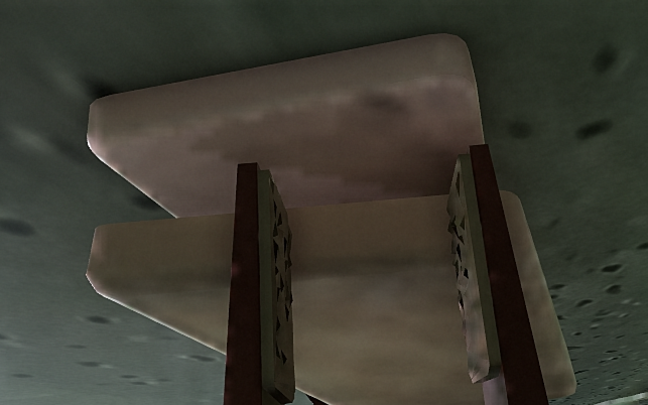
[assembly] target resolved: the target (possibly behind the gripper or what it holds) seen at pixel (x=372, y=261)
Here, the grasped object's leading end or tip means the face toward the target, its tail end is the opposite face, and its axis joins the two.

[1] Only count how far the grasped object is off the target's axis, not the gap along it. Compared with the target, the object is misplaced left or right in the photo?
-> Right

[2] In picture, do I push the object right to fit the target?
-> No

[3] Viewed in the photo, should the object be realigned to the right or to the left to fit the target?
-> Left

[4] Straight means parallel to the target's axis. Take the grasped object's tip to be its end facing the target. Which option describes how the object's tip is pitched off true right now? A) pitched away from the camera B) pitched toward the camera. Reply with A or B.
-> A

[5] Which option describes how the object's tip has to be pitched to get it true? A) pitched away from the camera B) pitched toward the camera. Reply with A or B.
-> B

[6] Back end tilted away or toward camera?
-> toward
